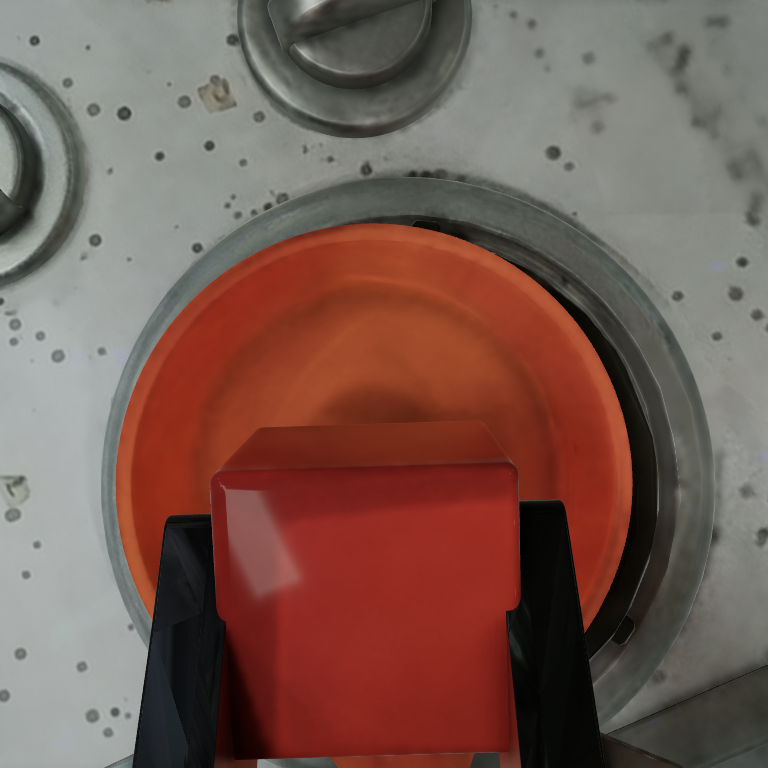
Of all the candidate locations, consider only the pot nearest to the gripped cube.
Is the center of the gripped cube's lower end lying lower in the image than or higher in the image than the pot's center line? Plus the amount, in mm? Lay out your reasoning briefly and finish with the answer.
Leading end at x=373, y=533, pot at x=372, y=483
Gap along the axis ≈ 34.7 mm
Pushed straight in, it lands at x=377, y=503
Its miss has a component of 20.3 px toward the bottom of the picture
Scale that way ≈ 5.85 px/mm
Offset = 20.3 / 5.85 = 3.5 mm
Final answer: 3.5 mm lower

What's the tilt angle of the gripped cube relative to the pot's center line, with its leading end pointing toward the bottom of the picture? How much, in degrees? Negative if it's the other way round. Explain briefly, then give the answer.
Leading end at x=373, y=533
20 mm back along its center line: x=370, y=585
If it were straight, that would be at x=370, y=560
The difference has a component of 25.4 px toward the bottom of the picture
At about 9.39 px/mm, that's 25.4 / 9.39 = 2.7 mm
Its tail end leans asin(2.7 / 20) = 8° that way, so its leading end points toward the top of the picture
Final answer: -8

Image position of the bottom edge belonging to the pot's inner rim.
x=372, y=729

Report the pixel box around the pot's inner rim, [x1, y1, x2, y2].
[132, 240, 615, 729]

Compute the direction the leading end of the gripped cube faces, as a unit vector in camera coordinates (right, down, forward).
[0.01, -0.11, 0.99]
